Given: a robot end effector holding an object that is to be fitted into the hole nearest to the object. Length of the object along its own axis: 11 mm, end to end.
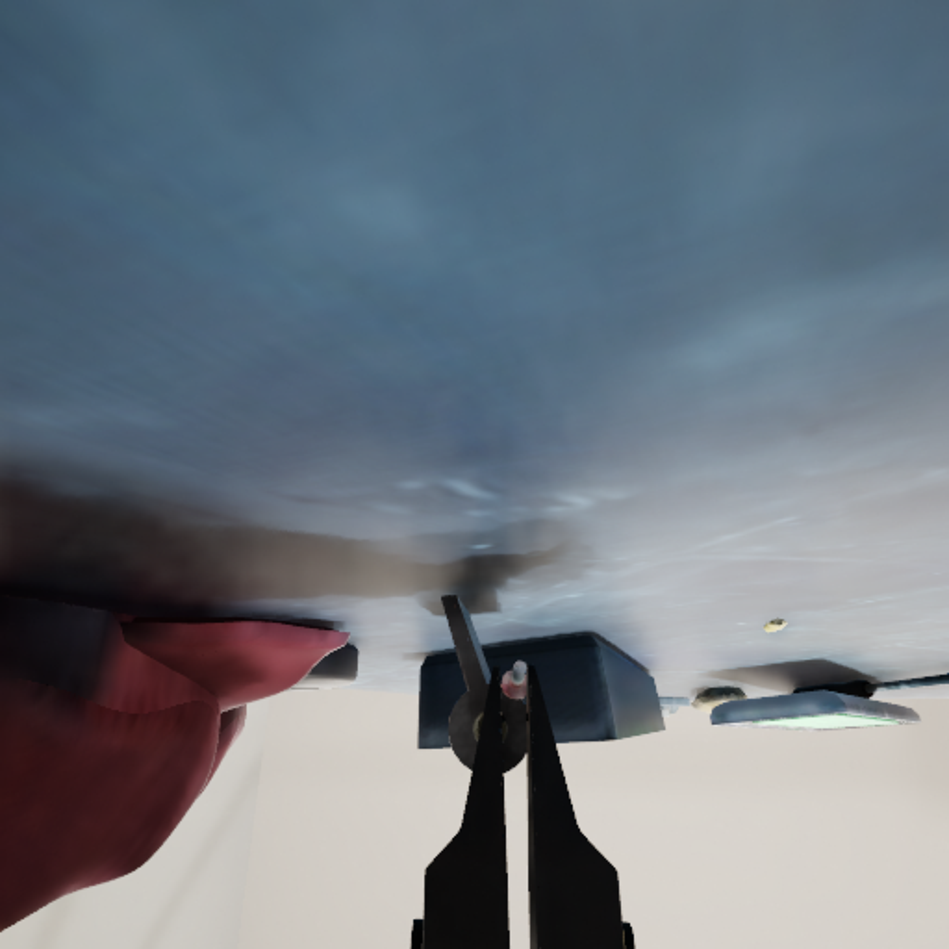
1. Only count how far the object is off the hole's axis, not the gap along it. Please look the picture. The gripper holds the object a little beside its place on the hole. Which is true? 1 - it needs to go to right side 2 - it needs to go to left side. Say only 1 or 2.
2
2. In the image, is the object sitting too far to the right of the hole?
Yes
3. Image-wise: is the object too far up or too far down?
Too far up
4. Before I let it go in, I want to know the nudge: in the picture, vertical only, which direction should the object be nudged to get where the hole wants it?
Down
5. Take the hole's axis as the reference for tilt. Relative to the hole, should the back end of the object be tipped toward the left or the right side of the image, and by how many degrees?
Toward the left side, 7.7 degrees
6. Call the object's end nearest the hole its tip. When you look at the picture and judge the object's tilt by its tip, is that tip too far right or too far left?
The tip is too far left.
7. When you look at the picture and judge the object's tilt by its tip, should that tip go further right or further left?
The tip should go further right.
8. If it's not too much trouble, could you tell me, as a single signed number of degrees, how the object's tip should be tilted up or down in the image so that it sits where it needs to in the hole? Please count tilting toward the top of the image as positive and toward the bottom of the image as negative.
+17.5°
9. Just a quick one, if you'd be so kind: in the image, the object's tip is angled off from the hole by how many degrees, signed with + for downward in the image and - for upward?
+17.5°
